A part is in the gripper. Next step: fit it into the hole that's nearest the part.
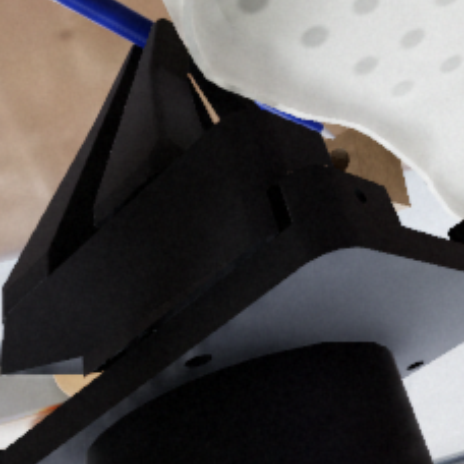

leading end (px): (333, 137)
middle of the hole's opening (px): (338, 161)
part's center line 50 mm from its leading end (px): (224, 76)
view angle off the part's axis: 49°
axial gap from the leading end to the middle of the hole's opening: 15.6 mm
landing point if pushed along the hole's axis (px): (356, 145)
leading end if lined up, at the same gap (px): (314, 153)
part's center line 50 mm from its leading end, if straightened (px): (240, 102)

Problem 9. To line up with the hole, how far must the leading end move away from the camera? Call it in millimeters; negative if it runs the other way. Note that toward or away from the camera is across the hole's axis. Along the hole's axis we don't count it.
+5.6

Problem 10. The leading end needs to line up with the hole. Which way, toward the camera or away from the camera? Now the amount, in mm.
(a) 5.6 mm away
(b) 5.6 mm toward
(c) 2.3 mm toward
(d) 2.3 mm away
a

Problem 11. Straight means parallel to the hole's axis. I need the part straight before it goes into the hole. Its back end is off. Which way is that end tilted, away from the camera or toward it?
Away from the camera.

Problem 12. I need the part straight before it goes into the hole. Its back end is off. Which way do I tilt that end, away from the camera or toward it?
Toward the camera.

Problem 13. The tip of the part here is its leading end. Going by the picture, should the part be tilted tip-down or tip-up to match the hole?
tip-up

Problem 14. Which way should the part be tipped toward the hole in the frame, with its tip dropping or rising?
rising
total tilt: 15°
